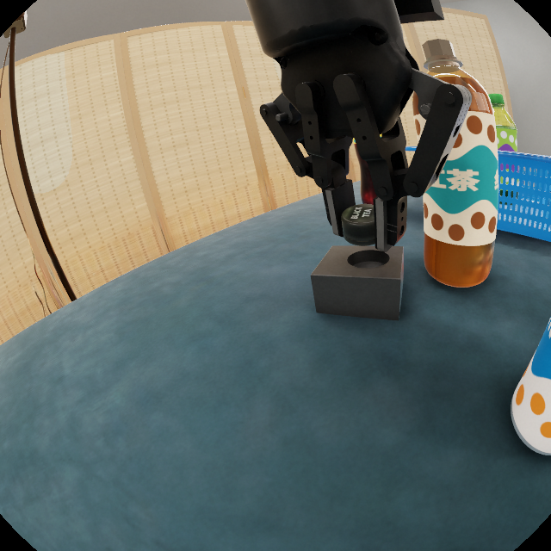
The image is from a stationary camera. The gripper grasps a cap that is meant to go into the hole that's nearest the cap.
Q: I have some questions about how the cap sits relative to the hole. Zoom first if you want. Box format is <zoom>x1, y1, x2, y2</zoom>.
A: <zoom>310, 180, 410, 280</zoom>
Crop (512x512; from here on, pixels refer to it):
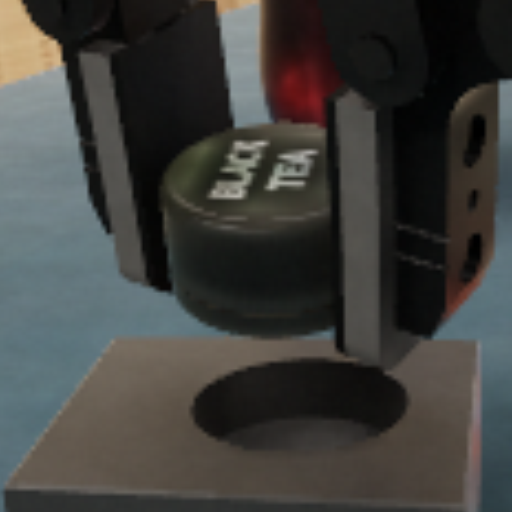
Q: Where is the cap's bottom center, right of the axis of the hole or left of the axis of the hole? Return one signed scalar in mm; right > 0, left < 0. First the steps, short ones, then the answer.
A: Bottom at (280,274), hole at (299,402)
Gap along the axis ≈ 19.5 mm
Pushed straight in, it lands at (290,406)
Its miss has a component of 9.3 px left
Scale that way ≈ 6.94 px/mm
Offset = 9.3 / 6.94 = 1.3 mm
Answer: -1.3
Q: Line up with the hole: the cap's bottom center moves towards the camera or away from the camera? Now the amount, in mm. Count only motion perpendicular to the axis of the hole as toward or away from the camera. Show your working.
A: Bottom at (280,274), hole at (299,402)
Gap along the axis ≈ 19.5 mm
Pushed straight in, it lands at (290,406)
Its miss has a component of 3.6 px towards the camera
Scale that way ≈ 2.95 px/mm
Offset = 3.6 / 2.95 = 1.2 mm
Answer: 1.2 mm away
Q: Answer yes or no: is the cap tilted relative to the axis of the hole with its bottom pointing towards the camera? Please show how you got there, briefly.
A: If it were straight, the cap would be seen about 71° from end-on
It's seen about 57° from end-on
Its upper end leans 71 - 57 = 14° towards the camera, so its bottom points away from the camera
Answer: No
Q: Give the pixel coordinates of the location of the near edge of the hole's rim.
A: (302,452)
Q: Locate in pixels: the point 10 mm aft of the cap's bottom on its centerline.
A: (274,211)
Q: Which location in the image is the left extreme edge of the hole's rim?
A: (190,408)
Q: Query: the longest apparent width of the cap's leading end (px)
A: 217
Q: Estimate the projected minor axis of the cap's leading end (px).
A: 121
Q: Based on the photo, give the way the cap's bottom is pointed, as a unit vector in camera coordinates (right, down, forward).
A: [0.28, 0.74, 0.61]
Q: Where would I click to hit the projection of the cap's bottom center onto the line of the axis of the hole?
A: (290,271)
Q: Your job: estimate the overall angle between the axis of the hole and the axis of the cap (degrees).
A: 14
